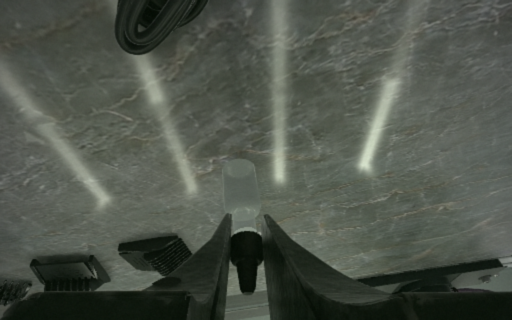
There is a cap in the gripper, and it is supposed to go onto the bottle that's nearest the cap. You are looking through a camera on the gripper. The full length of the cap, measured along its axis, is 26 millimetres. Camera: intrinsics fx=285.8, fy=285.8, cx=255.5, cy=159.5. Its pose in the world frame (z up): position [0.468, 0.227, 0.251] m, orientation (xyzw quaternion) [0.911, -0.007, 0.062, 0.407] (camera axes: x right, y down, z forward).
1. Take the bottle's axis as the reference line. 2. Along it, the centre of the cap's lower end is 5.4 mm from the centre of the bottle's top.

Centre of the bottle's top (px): [245, 232]
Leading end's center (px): [246, 238]
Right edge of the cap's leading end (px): [262, 237]
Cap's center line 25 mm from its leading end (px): [247, 292]
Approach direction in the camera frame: [-0.12, -0.74, 0.66]
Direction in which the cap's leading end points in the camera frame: [-0.05, -0.74, 0.68]
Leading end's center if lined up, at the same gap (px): [246, 242]
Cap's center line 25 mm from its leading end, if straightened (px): [251, 292]

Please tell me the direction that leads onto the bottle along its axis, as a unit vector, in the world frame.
[0.00, 0.00, -1.00]

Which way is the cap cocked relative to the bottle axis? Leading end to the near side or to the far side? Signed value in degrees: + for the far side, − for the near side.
1

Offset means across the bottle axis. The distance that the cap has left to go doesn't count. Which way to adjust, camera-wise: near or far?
Far.

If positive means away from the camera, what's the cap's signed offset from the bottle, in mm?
-5 mm

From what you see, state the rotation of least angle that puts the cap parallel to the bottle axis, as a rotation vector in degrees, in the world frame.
[1, 4, 0]

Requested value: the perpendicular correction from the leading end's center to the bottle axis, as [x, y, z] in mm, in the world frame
[0.1, -4.7, 0.0]

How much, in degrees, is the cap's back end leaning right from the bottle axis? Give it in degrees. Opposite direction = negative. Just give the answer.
-4
